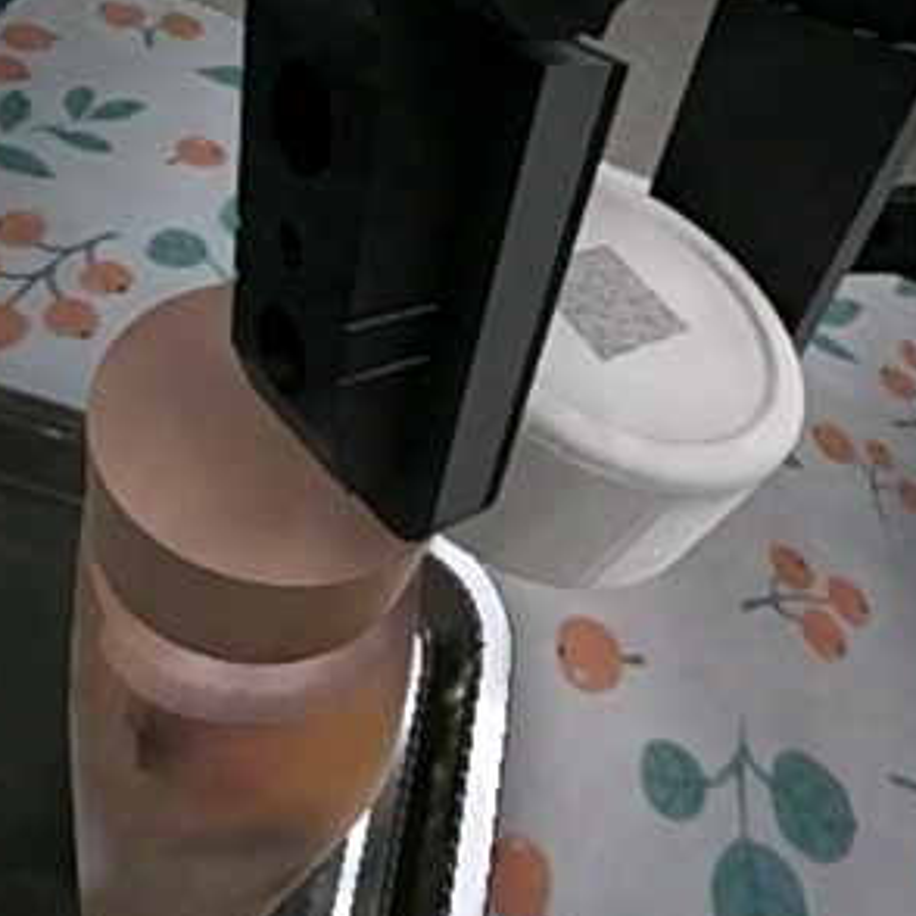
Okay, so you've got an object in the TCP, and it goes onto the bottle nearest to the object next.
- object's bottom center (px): (533, 411)
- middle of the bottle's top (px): (289, 413)
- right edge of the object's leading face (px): (703, 498)
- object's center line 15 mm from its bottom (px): (602, 315)
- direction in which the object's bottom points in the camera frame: [-0.37, 0.62, 0.70]
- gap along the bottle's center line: 3.6 mm
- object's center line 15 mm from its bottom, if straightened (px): (594, 314)
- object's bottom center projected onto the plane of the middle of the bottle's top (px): (520, 430)
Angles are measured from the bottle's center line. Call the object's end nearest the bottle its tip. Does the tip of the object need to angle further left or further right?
Further right
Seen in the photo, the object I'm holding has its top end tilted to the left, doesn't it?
No
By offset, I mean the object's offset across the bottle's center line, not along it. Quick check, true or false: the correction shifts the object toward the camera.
True
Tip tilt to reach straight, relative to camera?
1.7° away from the camera.
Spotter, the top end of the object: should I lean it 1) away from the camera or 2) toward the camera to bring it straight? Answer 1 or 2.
2
